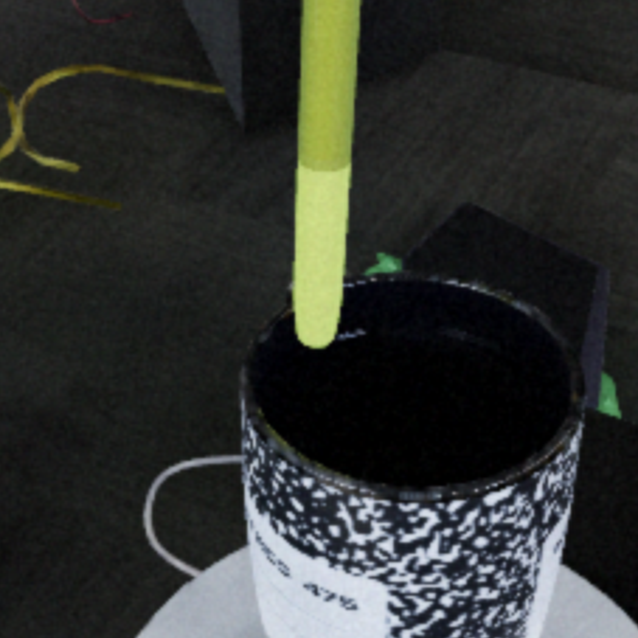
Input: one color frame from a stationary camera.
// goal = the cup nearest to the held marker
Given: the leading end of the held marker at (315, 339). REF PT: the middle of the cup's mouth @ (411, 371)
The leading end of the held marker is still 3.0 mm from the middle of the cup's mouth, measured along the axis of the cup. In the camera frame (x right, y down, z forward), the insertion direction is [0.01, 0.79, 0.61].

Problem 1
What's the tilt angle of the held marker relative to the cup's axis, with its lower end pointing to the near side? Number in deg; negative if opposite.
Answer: 4
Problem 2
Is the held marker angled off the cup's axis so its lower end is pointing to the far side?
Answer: no
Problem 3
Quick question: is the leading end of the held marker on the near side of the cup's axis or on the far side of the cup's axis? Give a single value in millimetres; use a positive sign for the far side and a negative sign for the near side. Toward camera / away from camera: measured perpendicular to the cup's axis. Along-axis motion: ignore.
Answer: 8.2
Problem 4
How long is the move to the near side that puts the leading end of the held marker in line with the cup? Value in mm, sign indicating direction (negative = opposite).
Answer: 8.2
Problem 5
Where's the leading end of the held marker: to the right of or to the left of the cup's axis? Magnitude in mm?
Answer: left, 24.5 mm
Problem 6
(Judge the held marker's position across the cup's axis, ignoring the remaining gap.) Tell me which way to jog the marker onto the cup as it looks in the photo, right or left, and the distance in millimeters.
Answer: Right, 24.5 millimeters
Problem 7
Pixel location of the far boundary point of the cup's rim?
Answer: (409, 275)
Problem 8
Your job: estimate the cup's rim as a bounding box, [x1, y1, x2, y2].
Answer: [253, 276, 572, 484]
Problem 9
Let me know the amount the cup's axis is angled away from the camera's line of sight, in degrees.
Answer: 50 deg
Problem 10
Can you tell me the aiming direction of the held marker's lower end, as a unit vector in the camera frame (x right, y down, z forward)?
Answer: [-0.04, 0.83, 0.55]
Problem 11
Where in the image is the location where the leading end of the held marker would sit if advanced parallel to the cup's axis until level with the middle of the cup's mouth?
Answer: (315, 348)
